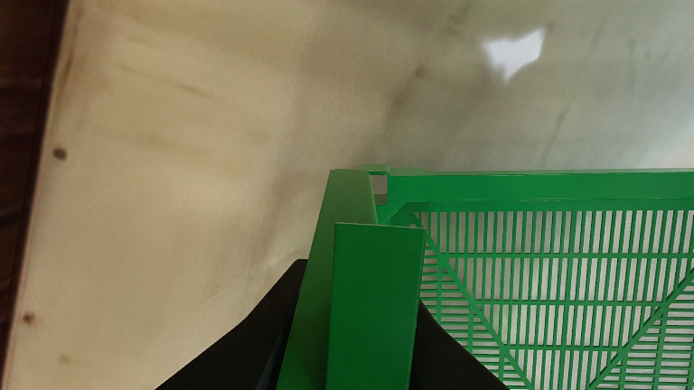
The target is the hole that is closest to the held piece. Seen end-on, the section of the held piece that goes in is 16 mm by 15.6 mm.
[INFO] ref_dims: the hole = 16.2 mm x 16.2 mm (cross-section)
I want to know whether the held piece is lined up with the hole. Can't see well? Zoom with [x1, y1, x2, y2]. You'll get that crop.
[280, 120, 420, 260]
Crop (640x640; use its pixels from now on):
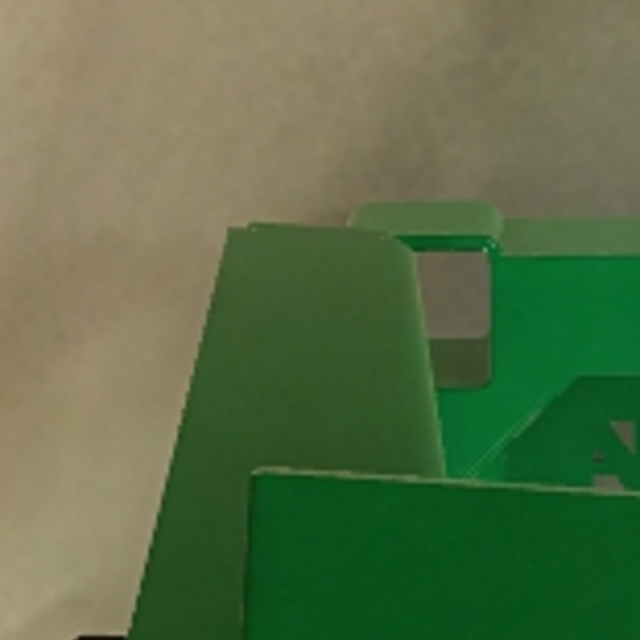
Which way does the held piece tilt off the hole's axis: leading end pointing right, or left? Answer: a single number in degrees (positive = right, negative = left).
-4
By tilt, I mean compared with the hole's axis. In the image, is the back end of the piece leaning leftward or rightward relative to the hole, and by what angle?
Rightward, 4°
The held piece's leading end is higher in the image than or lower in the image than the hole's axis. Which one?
higher
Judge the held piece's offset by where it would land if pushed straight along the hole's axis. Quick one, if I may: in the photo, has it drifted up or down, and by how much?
Up, 4.7 mm
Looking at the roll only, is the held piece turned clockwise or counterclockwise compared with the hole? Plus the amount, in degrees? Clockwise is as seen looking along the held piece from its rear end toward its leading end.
clockwise, 6 deg
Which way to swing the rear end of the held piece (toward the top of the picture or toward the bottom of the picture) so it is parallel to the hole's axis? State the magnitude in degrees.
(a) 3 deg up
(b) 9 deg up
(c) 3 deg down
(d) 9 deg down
a
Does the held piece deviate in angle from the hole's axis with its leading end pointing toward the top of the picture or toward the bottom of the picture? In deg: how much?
up, 3 deg
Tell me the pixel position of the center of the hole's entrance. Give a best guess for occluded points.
(418, 319)
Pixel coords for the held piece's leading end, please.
(318, 297)
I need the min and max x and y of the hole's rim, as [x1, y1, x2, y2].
[345, 247, 492, 390]
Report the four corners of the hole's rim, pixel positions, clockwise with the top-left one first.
(345, 249), (490, 247), (492, 388), (348, 390)
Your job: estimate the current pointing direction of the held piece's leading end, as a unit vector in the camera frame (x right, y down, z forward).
[0.02, -0.27, 0.96]
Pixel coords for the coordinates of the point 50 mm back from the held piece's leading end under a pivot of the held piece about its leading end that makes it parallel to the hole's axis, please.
(268, 416)
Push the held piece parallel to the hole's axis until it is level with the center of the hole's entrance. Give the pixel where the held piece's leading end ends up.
(327, 277)
